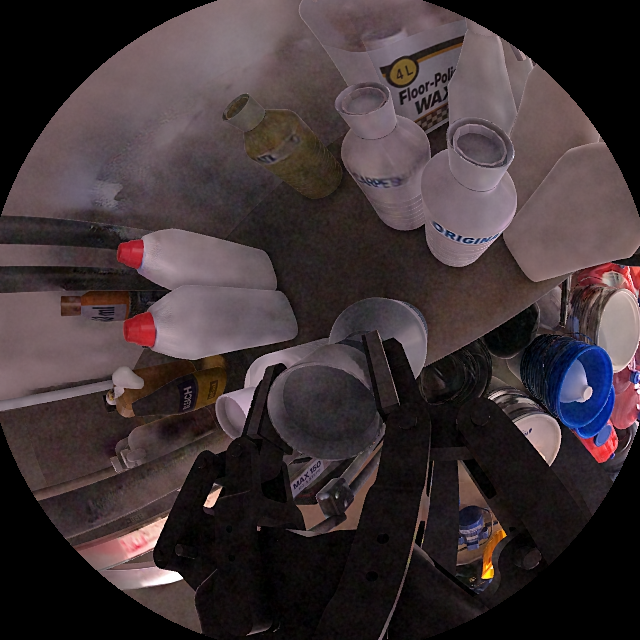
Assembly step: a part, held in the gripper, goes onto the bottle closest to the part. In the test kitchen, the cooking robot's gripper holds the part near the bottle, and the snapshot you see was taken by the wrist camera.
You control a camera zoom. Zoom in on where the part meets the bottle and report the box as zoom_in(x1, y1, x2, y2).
zoom_in(240, 260, 420, 440)
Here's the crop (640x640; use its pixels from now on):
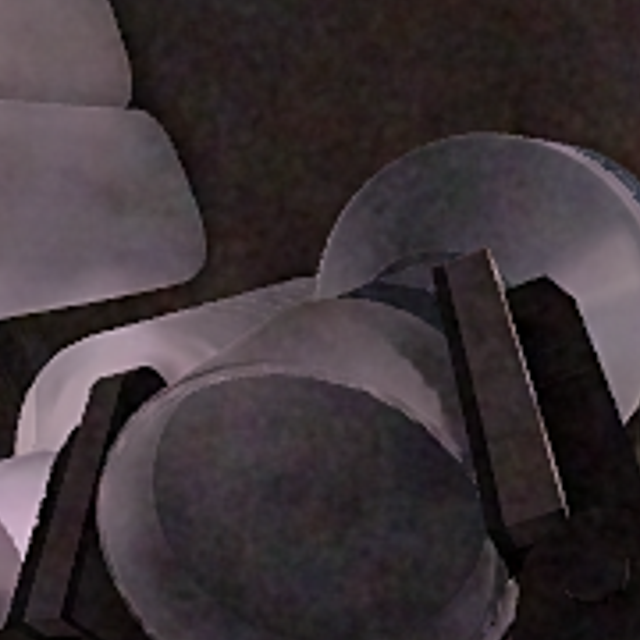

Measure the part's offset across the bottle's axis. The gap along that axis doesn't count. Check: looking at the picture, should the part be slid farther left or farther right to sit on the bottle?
Farther left

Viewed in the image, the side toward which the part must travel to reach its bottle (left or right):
Left

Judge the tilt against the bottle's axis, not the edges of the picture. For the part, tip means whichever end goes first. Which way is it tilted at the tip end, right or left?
left

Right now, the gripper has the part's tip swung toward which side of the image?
Left

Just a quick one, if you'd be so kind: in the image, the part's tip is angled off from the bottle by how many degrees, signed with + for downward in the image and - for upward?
-5.2°

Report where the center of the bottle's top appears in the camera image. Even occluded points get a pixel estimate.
[389, 385]

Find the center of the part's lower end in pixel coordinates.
[348, 432]

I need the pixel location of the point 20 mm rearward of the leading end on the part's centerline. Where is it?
[317, 502]

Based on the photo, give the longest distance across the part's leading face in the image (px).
279

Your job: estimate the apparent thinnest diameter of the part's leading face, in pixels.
251

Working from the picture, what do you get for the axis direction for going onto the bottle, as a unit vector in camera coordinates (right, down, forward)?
[0.45, -0.06, 0.89]

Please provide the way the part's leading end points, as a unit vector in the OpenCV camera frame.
[0.24, -0.15, 0.96]

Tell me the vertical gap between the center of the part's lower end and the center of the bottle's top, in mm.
23.4

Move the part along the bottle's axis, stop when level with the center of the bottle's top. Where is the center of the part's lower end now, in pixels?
[404, 388]

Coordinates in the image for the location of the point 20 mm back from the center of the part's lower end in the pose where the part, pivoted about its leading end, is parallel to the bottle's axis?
[281, 482]
